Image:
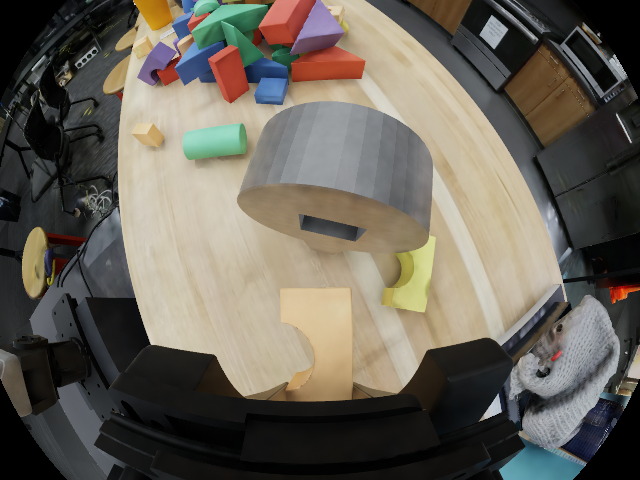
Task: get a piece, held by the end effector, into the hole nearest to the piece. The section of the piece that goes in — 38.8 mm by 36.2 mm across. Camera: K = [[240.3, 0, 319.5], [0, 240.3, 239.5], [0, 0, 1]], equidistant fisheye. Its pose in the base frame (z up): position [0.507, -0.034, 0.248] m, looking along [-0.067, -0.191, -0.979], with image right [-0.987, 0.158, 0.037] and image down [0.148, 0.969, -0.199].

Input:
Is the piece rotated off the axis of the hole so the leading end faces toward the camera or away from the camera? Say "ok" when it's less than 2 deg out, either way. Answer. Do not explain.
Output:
ok
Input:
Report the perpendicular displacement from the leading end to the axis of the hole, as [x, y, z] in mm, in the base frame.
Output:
[0.3, -0.1, -0.4]
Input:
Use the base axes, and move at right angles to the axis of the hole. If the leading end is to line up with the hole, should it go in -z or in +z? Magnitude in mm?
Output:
Hard to tell from this view: somewhere between 9.0 mm -z and 2.0 mm +z. I'd look again from closer, or from another side.
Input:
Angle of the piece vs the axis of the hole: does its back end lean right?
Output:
yes
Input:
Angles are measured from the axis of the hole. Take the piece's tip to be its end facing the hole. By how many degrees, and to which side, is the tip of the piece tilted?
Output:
13° to the left
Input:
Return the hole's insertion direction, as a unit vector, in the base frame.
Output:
[-0.37, -0.93, 0.00]
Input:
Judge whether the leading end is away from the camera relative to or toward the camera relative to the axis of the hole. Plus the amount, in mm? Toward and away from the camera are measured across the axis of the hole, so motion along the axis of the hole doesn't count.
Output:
Hard to tell from this view: probably between 10.0 mm toward and 1.0 mm away. I'd look again from closer, or from another side.
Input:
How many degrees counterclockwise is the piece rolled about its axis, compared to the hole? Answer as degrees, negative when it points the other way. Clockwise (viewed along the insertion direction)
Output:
7
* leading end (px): (318, 288)
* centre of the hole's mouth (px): (330, 229)
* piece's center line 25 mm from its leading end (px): (318, 329)
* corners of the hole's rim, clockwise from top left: (298, 213), (367, 229), (355, 241), (300, 229)
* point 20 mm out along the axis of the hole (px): (323, 260)
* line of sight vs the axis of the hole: 75 deg
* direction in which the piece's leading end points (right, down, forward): [-0.02, -0.98, 0.21]
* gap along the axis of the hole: 37.0 mm
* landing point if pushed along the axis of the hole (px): (330, 229)
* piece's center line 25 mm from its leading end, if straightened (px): (308, 328)
